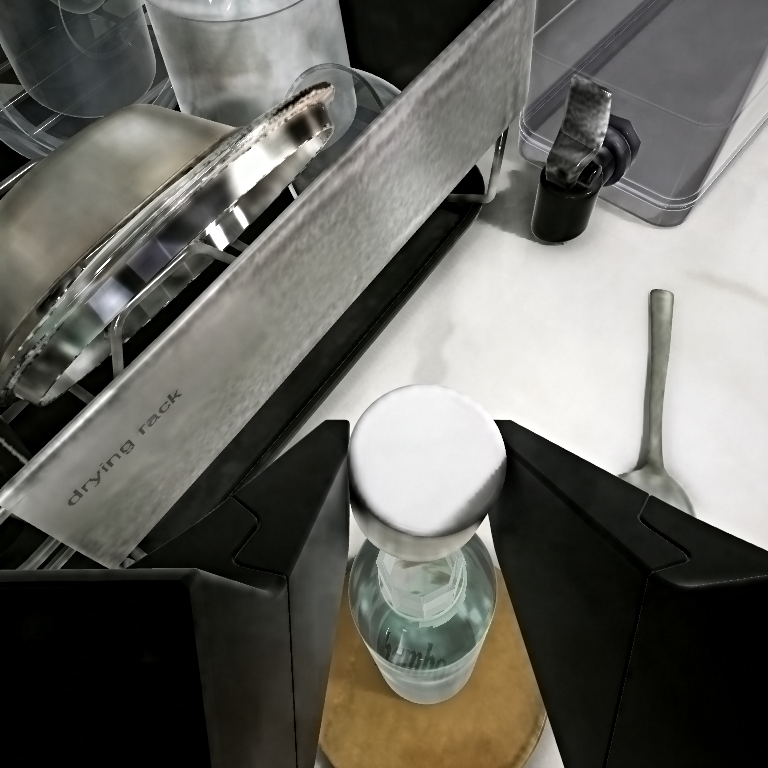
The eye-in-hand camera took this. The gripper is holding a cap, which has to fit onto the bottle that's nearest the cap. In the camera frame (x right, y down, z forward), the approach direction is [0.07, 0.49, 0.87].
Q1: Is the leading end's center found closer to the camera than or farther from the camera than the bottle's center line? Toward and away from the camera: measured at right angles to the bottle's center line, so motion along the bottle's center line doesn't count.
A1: Farther

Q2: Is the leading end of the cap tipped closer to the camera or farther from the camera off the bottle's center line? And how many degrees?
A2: 6 deg farther

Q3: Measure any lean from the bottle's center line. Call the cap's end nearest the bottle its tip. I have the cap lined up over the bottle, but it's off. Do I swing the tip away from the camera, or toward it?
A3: Toward the camera.

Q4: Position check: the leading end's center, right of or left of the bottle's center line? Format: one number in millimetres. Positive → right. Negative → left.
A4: +0.3
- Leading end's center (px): (417, 492)
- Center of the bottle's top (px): (420, 558)
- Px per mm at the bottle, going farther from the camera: 4.9
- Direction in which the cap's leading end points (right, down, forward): [-0.02, 0.40, 0.92]

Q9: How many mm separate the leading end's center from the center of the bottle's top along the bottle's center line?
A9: Unclear when looking along the axis: about 18 to 33 mm. A side view would settle it.
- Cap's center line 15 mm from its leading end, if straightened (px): (415, 457)
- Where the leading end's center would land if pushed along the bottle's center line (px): (420, 541)
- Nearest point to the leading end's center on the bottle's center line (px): (417, 513)
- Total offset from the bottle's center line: 3.7 mm
